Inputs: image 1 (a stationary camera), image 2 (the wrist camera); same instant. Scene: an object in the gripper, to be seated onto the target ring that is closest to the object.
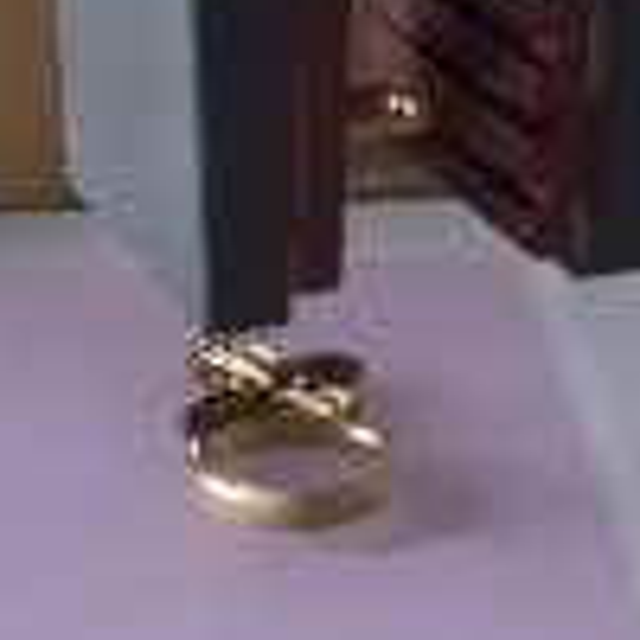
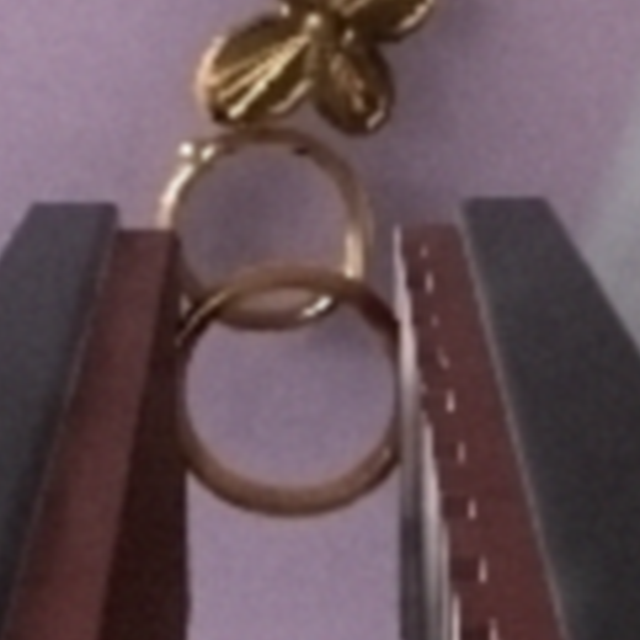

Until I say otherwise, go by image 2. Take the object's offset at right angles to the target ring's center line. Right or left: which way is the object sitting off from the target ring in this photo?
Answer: right
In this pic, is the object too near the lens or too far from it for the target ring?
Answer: Too far
